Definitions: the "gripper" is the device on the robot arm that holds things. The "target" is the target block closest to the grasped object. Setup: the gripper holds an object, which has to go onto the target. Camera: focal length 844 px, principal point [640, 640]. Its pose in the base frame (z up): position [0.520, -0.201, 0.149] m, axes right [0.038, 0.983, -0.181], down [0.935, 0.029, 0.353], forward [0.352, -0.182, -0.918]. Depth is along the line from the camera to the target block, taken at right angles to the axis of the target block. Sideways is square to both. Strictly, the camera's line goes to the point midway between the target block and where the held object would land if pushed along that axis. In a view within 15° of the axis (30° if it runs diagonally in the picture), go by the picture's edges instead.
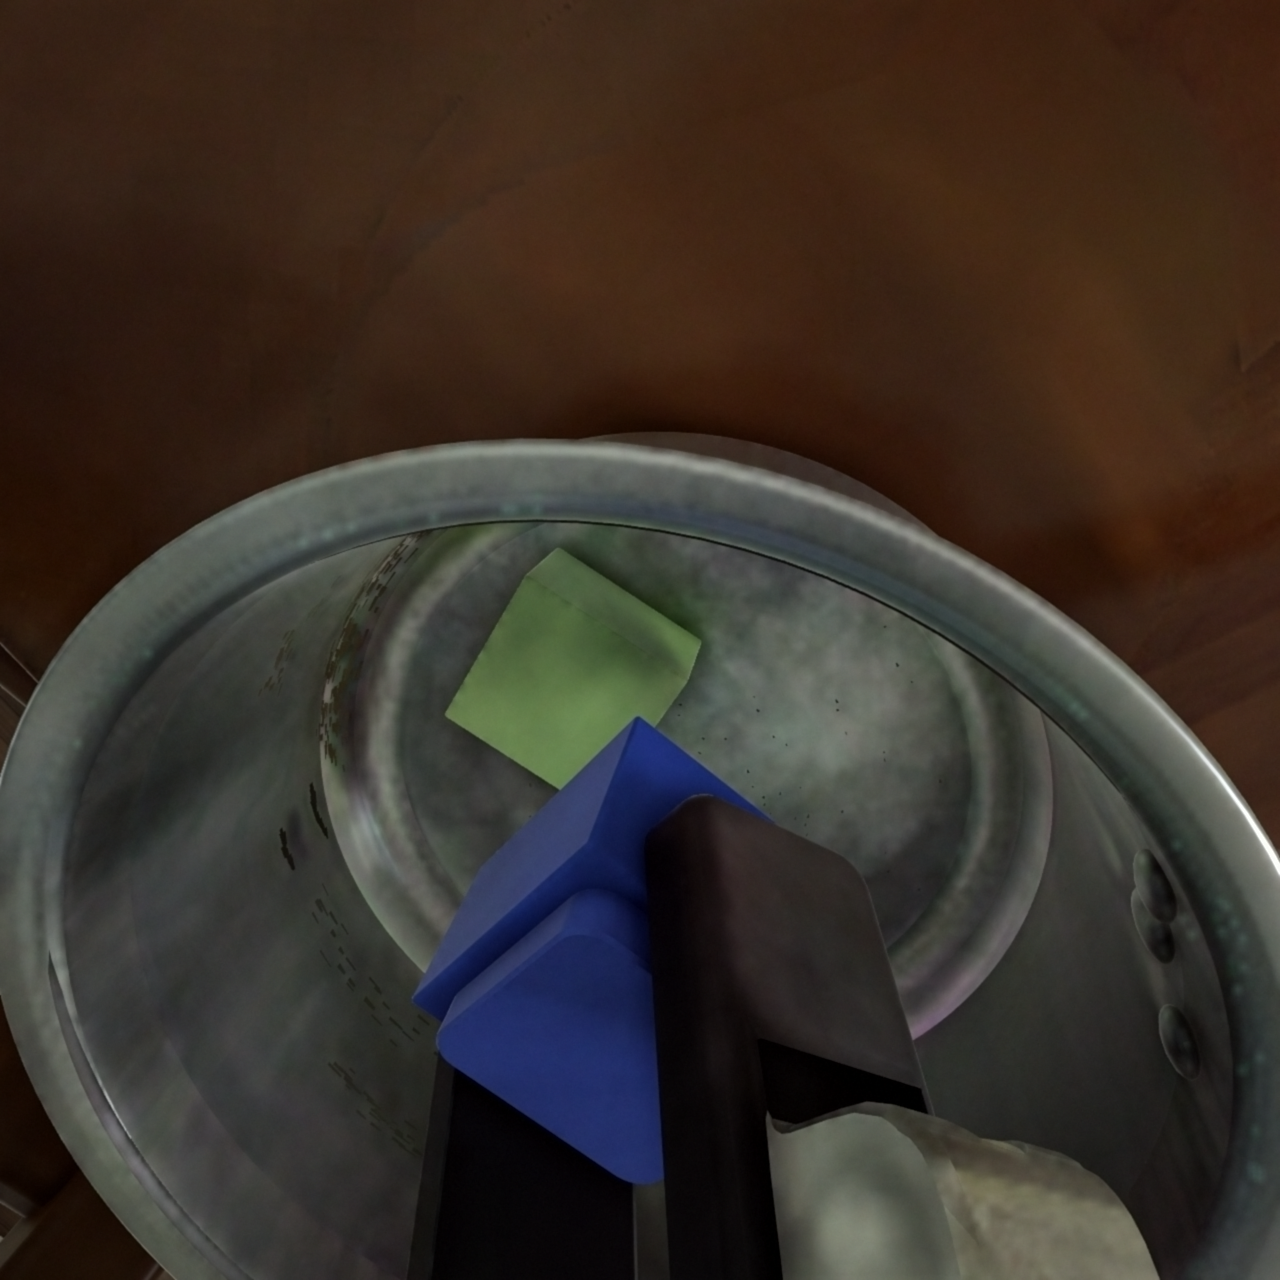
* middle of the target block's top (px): [560, 699]
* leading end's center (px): [662, 879]
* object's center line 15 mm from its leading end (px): [633, 990]
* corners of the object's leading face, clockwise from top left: [479, 867], [638, 712], [868, 893], [682, 1013]
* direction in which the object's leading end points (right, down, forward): [0.22, -0.48, 0.85]
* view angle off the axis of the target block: 30°
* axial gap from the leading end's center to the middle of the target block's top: 47.7 mm
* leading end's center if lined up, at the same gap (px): [453, 868]
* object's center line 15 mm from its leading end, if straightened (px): [638, 975]

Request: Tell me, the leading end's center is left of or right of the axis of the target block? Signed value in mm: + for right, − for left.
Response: +22.6

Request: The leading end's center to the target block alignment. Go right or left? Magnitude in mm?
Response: 22.6 mm left

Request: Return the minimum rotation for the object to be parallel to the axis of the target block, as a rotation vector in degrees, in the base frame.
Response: [-2, -8, 0]

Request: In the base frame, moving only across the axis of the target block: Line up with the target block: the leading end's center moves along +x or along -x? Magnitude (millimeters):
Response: 0.8 mm +x

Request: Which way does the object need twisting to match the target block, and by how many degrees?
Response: Counterclockwise, 8°

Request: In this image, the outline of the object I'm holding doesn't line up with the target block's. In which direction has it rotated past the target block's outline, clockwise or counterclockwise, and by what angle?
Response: Clockwise, 8°.

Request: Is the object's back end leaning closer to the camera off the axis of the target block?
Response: no

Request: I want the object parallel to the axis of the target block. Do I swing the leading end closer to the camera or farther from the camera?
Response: farther

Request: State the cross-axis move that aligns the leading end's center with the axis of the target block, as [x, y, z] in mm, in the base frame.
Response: [0.8, -25.1, 0.0]

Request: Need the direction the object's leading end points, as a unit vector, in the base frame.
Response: [-0.14, 0.04, -0.99]

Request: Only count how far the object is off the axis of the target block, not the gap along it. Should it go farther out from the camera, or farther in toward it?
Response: Farther out from the camera, 11.0 mm.

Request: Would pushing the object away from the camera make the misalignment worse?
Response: No

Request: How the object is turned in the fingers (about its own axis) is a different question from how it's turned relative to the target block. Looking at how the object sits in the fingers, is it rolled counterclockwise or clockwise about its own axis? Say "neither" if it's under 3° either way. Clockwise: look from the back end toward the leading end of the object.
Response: neither

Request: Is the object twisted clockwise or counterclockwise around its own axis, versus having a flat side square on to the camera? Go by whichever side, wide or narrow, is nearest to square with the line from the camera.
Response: clockwise
